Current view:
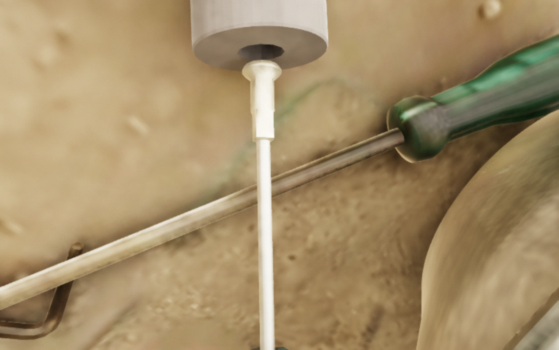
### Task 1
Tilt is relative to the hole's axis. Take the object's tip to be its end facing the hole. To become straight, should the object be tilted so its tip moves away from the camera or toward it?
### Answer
It should be tilted so its tip moves toward the camera.
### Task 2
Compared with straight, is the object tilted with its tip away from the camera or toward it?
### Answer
It's tilted with its tip away from the camera.
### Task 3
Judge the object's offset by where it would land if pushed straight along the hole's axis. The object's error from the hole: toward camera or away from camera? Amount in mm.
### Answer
Away from camera, 4.1 mm.
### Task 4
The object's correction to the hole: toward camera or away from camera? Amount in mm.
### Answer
Toward camera, 4.1 mm.
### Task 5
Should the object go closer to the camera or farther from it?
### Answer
Closer
